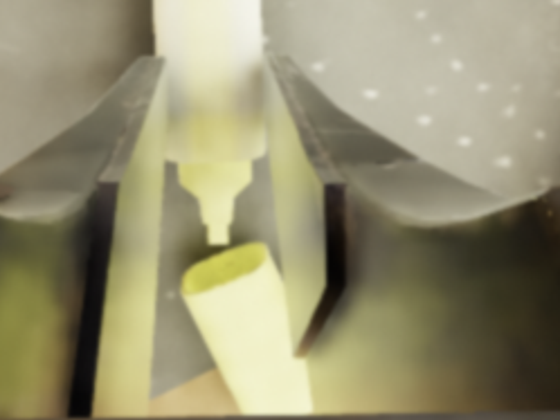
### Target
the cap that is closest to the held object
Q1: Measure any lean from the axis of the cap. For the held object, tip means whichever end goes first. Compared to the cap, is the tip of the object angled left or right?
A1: Left.
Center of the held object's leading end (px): (218, 243)
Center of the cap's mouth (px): (223, 267)

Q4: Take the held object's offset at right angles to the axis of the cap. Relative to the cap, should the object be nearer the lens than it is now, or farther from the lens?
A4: Farther
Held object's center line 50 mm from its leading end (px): (208, 34)

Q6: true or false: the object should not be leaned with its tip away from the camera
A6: true

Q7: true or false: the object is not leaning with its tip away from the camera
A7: false
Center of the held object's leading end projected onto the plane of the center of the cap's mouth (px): (238, 285)
